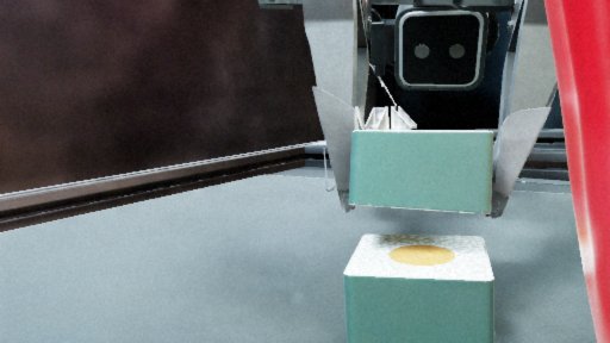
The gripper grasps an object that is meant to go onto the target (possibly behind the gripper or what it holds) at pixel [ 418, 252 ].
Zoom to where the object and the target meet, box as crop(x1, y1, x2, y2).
crop(230, 83, 490, 343)
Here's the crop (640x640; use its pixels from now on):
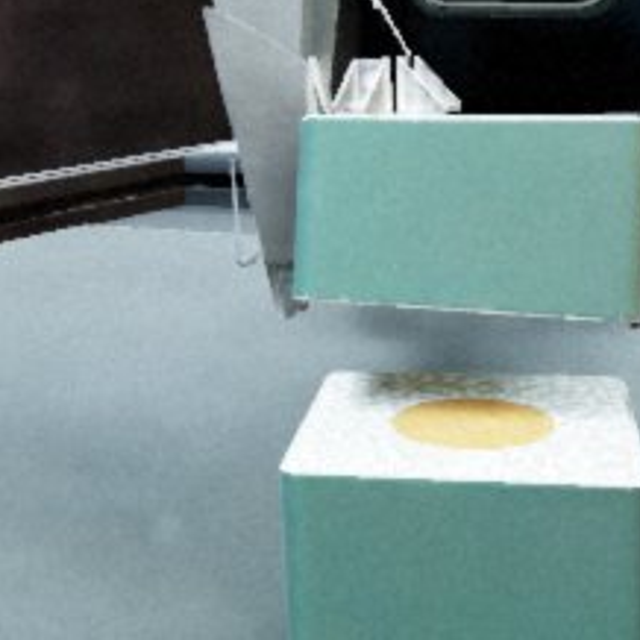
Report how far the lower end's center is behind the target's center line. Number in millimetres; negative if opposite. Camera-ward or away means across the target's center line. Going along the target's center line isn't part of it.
+12.5
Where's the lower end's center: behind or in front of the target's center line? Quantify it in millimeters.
behind, 12.5 mm
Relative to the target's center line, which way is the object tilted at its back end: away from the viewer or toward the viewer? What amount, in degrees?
away, 10.7°
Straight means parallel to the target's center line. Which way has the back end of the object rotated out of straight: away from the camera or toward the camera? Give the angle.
Away from the camera, 10.7°
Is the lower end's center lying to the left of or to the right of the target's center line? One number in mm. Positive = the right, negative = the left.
+0.2
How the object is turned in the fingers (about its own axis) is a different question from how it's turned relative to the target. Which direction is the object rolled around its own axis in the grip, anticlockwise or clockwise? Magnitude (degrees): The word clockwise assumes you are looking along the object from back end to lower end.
anticlockwise, 0.4°
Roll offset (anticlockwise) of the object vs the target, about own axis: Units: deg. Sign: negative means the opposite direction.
+1.0
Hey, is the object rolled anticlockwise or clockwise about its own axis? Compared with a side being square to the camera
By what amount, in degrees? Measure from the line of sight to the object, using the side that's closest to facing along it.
clockwise, 1.3°
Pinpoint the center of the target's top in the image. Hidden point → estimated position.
(465, 416)
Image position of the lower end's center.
(464, 306)
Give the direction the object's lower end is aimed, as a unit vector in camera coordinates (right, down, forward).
[-0.06, 1.00, -0.02]
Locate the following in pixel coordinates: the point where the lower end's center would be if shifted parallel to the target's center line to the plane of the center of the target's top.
(466, 385)
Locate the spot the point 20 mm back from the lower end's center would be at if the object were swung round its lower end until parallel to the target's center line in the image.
(459, 142)
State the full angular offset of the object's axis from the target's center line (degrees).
11.6°
